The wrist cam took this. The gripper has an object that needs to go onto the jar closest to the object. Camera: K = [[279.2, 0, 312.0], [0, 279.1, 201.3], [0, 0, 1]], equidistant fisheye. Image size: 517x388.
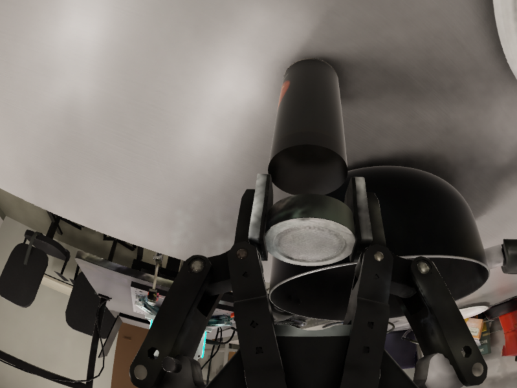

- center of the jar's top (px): (307, 173)
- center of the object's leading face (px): (310, 222)
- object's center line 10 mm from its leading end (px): (309, 240)
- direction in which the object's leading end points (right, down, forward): [0.01, -0.78, 0.63]
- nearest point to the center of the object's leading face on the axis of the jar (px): (306, 217)
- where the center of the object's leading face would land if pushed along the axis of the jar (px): (311, 178)
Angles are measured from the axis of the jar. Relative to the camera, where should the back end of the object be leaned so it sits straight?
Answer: Away from the camera
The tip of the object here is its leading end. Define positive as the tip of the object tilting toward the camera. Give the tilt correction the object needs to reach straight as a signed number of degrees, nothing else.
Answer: 4
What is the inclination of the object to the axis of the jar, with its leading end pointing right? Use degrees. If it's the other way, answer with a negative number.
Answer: 0
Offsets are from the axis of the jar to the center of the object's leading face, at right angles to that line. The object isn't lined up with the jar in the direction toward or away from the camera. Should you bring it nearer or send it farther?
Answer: Nearer
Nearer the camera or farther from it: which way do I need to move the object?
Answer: Nearer the camera.
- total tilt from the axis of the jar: 4 degrees
